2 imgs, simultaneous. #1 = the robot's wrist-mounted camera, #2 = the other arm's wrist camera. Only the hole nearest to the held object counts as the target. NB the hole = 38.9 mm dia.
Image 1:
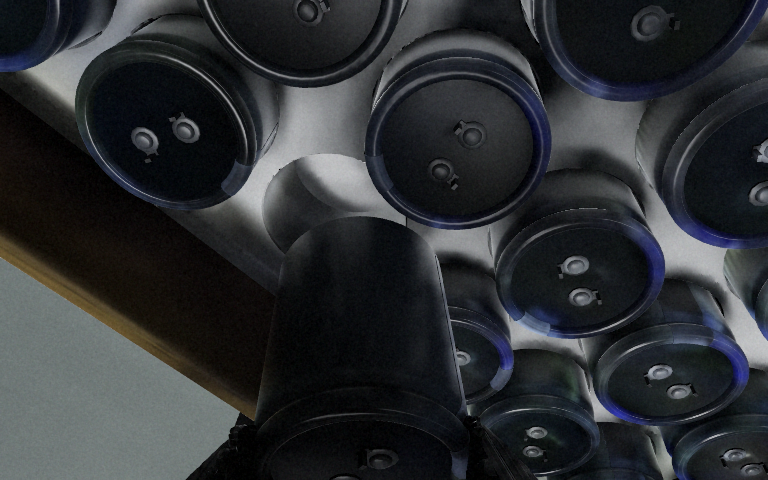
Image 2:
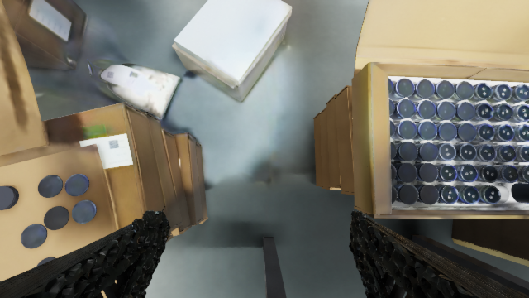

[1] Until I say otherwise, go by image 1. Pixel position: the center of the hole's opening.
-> (333,219)

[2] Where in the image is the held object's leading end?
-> (361,278)

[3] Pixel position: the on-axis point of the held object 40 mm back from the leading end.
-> (362,424)

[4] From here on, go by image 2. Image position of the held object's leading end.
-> (518,192)

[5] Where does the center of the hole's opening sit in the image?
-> (500,193)

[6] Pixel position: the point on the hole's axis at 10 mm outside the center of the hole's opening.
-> (506,194)

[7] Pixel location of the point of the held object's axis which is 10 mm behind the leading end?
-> (525,192)

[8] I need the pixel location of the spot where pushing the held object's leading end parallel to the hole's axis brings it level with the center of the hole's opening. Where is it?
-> (504,190)

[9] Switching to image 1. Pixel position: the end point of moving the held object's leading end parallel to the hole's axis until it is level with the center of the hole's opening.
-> (371,227)

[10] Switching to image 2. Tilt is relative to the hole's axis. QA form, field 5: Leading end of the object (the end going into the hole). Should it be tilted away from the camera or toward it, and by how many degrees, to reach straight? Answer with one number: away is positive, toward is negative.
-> 6°

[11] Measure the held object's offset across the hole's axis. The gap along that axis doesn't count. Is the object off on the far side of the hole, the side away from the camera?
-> Yes

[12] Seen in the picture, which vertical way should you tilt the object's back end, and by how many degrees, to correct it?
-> Down, 6°
